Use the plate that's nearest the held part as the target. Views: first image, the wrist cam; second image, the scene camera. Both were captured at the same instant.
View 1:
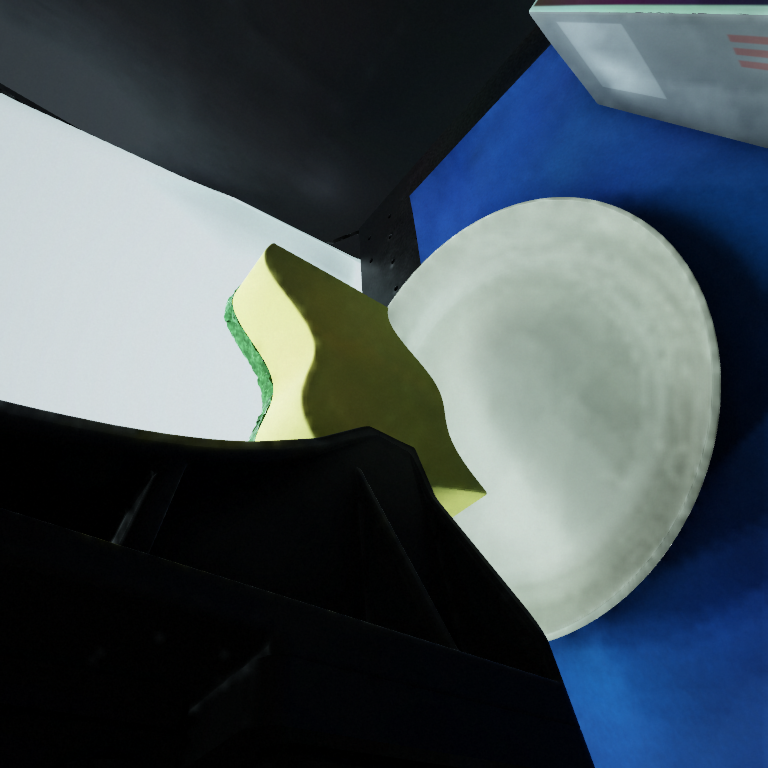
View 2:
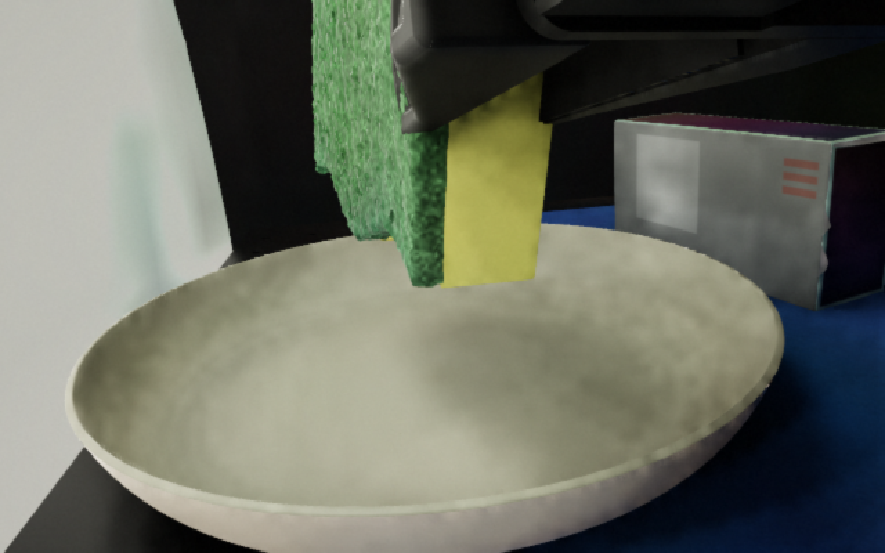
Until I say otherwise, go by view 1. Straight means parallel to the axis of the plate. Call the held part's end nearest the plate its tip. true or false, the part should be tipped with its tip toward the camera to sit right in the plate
true
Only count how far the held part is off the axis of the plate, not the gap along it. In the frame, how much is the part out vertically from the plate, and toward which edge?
9.5 mm, toward the bottom edge
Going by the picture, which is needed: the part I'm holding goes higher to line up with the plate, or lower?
higher
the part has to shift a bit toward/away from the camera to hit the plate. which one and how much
away, 3.0 mm
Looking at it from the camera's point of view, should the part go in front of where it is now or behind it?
behind
